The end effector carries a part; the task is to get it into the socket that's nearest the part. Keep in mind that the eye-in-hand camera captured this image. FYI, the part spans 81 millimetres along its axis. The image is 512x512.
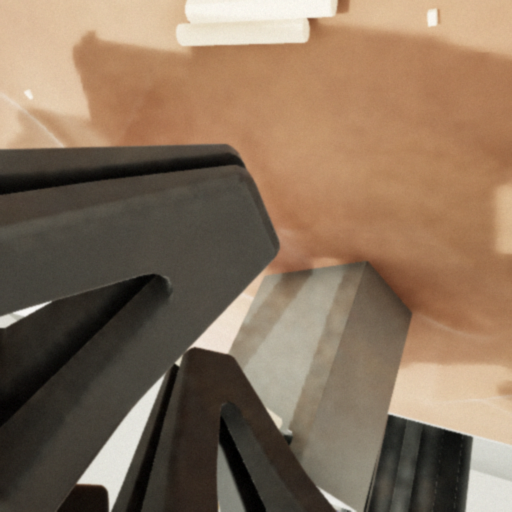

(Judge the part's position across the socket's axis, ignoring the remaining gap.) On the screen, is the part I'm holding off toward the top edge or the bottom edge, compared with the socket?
top
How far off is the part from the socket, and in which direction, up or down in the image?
2.1 mm up
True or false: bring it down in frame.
True
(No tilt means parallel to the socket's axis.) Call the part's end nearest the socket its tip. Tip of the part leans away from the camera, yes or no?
No
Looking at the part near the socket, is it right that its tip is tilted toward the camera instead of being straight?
Yes
